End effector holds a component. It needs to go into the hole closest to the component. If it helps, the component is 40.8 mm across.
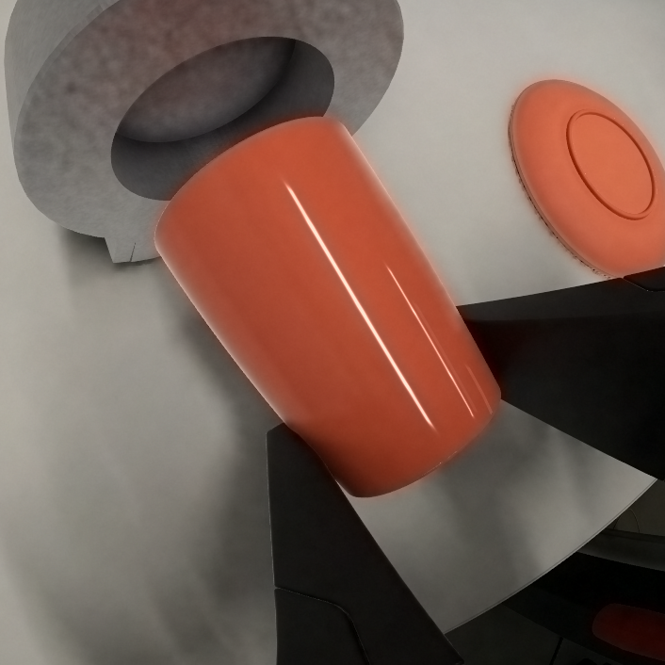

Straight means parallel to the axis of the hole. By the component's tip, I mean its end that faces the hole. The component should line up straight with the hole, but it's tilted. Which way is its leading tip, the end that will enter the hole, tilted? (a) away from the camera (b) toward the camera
b

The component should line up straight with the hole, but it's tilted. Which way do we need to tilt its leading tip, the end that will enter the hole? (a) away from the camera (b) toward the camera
a

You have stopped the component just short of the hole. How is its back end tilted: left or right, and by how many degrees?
Right, 5°

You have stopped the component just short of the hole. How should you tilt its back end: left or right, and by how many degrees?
Left, 5°

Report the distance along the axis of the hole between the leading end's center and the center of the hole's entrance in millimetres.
12.6 mm

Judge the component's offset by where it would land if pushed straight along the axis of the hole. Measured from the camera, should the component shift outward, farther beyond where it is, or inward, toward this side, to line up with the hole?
Inward

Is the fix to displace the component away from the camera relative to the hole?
No

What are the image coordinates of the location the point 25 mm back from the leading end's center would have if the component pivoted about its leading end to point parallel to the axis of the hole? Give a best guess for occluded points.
(319, 316)

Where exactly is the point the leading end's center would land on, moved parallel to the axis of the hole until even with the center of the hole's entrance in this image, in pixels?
(228, 142)

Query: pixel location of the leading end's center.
(255, 194)

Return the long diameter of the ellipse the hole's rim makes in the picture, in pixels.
242

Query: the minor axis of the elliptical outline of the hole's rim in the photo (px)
135

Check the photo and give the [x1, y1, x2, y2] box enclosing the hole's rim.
[111, 36, 334, 200]

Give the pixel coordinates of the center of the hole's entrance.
(228, 131)

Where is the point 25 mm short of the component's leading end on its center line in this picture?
(332, 309)
